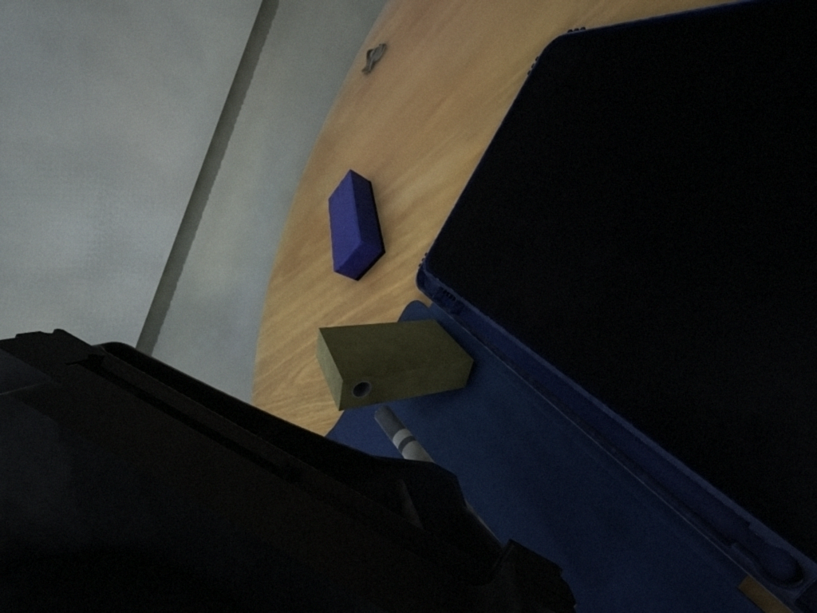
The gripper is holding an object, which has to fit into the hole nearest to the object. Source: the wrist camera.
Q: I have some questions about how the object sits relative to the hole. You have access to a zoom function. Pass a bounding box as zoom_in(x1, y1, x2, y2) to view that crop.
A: zoom_in(320, 380, 440, 500)
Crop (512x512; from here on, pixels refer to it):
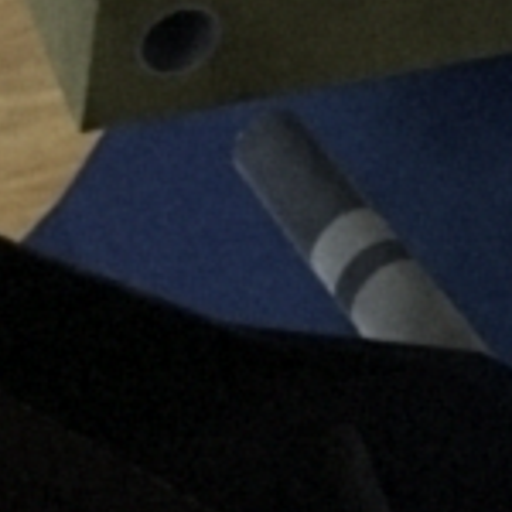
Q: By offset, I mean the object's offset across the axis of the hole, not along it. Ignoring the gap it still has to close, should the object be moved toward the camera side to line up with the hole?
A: Yes
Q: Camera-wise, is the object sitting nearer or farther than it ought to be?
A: farther
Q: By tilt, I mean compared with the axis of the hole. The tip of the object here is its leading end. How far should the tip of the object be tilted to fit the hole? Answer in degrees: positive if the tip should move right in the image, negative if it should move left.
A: +8°
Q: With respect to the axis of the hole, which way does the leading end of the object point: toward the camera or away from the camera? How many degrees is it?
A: 1° away
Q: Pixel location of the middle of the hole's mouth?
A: [179, 41]
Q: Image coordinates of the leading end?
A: [265, 138]
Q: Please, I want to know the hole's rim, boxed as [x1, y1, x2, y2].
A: [140, 9, 217, 72]
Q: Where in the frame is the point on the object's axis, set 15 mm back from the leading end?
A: [331, 223]
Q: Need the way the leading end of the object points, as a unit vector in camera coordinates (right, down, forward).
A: [-0.54, -0.40, 0.74]
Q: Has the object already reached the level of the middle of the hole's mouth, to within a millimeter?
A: no
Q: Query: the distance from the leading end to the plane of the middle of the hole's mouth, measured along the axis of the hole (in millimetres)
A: 15
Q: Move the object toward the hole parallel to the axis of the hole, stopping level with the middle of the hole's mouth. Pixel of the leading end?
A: [220, 55]
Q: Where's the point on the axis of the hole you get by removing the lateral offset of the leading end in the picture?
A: [222, 125]
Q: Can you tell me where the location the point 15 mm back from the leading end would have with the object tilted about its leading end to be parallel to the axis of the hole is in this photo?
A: [317, 234]
